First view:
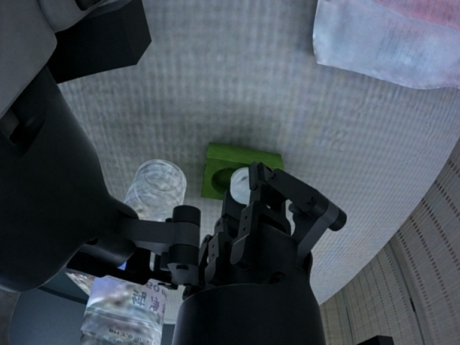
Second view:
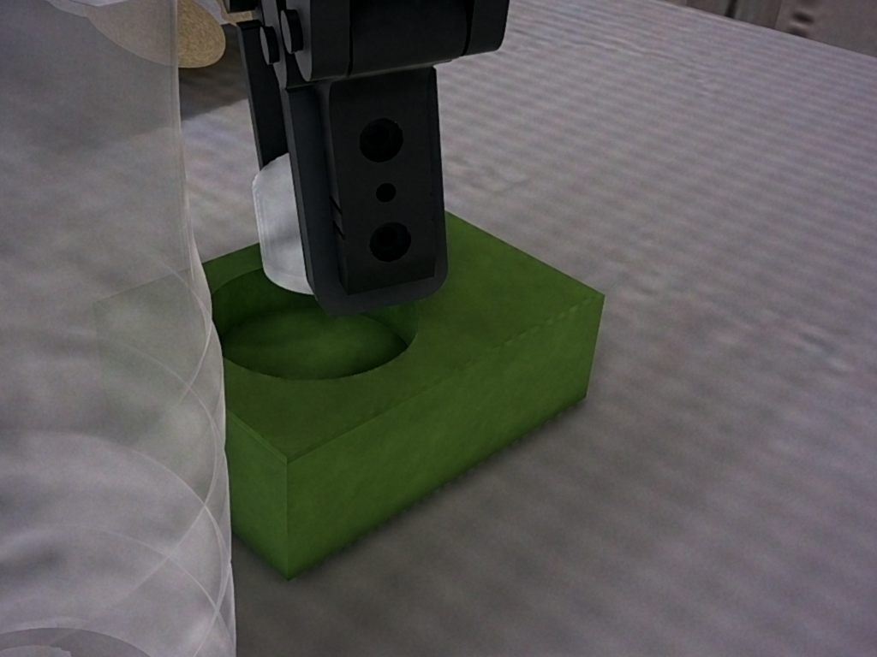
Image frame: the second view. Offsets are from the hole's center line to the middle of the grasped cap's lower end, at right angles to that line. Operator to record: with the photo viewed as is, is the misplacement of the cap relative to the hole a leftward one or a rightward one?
Rightward
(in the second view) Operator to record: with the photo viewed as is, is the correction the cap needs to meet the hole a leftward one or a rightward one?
Leftward
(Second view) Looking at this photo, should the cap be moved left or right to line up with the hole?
It should be moved left.
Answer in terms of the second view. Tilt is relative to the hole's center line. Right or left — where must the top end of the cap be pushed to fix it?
It must be pushed to the right.
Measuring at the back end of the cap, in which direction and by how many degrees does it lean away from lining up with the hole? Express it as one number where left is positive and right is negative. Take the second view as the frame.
+8°
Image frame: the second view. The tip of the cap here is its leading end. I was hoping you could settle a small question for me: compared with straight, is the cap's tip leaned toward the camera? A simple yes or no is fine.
Yes
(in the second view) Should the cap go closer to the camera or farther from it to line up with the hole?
Closer
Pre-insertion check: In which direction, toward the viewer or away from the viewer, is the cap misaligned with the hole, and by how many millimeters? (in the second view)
Away from the viewer, 15.3 mm
